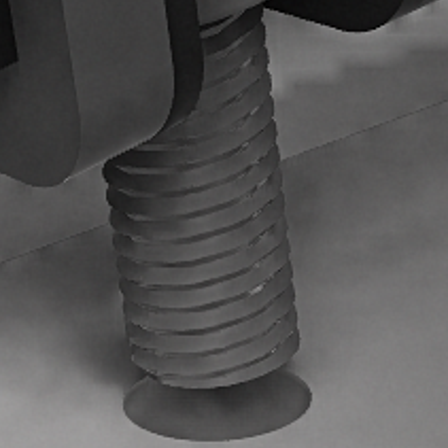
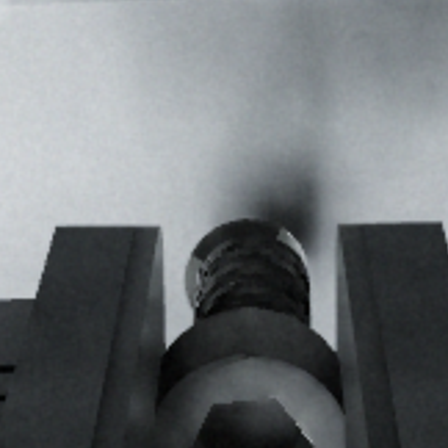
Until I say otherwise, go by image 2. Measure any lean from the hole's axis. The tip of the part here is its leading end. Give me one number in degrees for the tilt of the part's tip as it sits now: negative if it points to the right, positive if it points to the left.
-6.3°
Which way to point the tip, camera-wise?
Toward the camera.
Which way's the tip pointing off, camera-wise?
Away from the camera.
